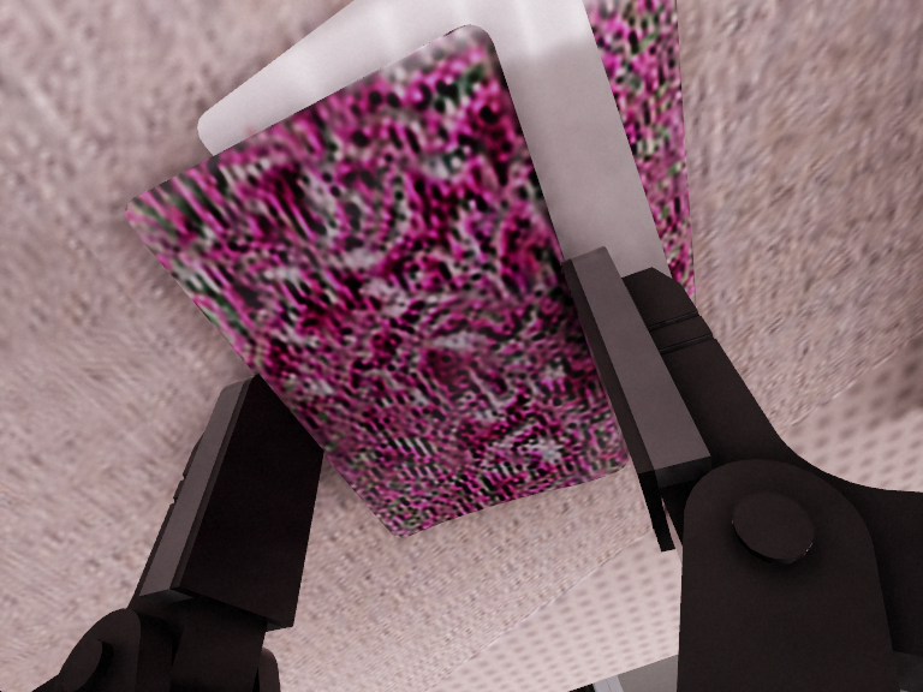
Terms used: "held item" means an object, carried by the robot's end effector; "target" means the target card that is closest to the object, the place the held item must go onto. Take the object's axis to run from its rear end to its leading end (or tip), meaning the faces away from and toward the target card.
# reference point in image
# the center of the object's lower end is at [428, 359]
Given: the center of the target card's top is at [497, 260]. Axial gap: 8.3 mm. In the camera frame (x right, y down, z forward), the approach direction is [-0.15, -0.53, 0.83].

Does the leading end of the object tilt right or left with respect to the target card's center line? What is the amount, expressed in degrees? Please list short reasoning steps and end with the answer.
Leading end at [428, 359]
10 mm back along its center line: [426, 396]
If it were straight, that would be at [433, 393]
The difference has a component of 8.0 px left
At about 6.08 px/mm, that's 8.0 / 6.08 = 1.3 mm
Its rear end leans asin(1.3 / 10) = 7° that way, so its leading end points right
Final answer: right, 7°

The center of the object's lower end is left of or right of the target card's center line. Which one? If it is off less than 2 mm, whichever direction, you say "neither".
left

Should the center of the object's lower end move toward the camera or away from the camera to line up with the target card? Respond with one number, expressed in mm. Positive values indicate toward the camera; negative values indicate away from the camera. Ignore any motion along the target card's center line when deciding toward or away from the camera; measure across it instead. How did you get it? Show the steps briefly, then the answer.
Leading end at [428, 359], target card at [497, 260]
Gap along the axis ≈ 8.3 mm
Pushed straight on, it lands at [424, 336]
Its miss has a component of 48.7 px away from the camera
Scale that way ≈ 4.66 px/mm
Offset = 48.7 / 4.66 = 10.5 mm
Final answer: 10.5
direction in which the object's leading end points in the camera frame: [-0.02, -0.57, 0.82]
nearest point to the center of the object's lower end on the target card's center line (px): [507, 279]
